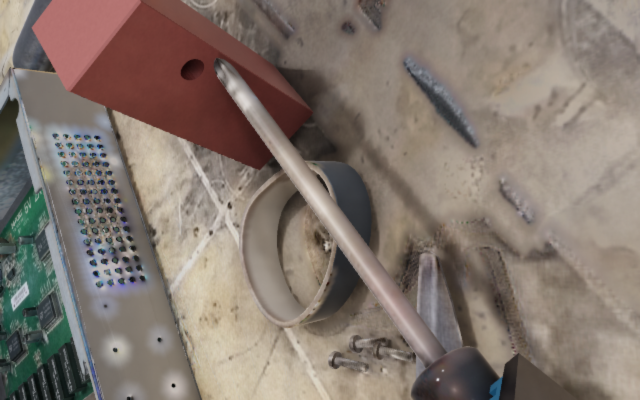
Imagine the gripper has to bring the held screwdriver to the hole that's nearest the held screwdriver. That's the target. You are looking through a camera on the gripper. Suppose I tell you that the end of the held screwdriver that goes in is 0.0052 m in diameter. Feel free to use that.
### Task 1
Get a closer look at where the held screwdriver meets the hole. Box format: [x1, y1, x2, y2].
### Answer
[110, 10, 280, 180]
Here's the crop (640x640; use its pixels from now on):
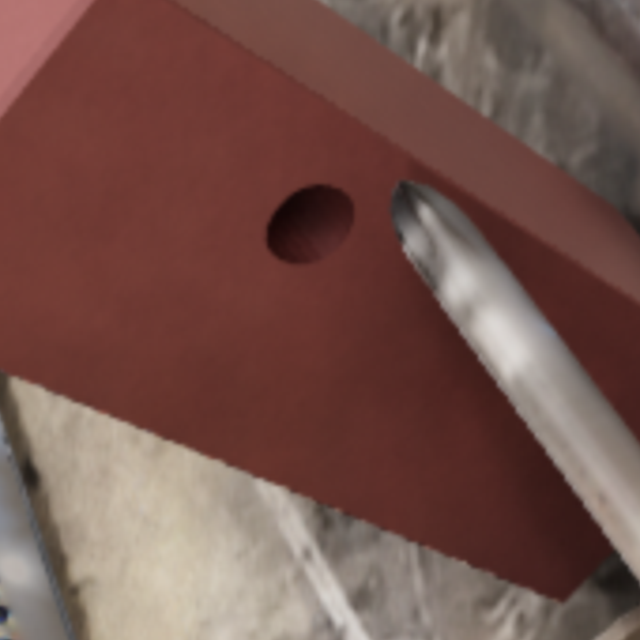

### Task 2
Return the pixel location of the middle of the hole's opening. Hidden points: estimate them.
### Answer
(310, 225)

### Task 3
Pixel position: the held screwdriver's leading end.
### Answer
(400, 184)

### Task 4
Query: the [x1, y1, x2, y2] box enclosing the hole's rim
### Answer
[265, 184, 355, 264]

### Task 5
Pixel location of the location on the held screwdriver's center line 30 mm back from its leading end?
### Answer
(600, 461)

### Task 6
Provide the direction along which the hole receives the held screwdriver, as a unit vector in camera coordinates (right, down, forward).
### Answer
[-0.54, -0.69, 0.48]

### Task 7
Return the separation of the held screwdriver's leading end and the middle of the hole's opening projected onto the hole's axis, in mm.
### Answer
4.2 mm

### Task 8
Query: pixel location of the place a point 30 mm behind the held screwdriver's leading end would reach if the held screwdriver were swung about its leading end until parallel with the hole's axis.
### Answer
(609, 450)

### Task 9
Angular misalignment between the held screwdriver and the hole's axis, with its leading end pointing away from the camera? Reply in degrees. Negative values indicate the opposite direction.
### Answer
-1

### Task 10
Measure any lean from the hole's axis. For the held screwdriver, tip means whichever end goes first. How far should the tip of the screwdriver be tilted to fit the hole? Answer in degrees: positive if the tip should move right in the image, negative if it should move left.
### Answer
-2°

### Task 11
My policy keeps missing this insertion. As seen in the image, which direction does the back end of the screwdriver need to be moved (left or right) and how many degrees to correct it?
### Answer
Right, 2 degrees

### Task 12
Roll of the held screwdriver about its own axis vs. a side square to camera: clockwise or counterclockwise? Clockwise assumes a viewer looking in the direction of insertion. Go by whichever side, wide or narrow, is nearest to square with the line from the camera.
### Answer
counterclockwise

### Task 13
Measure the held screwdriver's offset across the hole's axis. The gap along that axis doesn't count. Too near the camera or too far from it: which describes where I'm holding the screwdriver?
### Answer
Too near the camera.

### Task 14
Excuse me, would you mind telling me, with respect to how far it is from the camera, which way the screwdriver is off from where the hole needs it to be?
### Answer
Too near the camera

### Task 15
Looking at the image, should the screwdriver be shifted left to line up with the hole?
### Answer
Yes

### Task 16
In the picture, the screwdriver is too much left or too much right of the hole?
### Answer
Too much right

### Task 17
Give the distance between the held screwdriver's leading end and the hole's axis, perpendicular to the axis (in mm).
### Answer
7.3 mm
